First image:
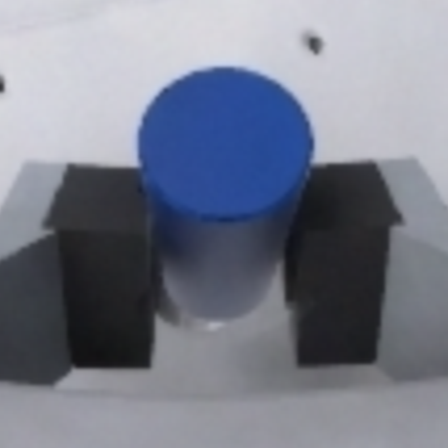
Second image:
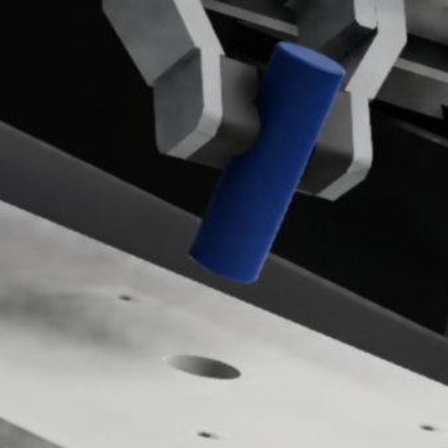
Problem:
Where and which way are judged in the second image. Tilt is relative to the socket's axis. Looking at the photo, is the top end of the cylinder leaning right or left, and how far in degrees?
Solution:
Right, 11°
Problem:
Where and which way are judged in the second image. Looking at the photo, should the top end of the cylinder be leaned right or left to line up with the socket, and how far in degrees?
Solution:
Left, 11°
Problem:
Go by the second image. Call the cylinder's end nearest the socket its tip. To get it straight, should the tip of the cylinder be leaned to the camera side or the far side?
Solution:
Lean it 2° to the camera side.
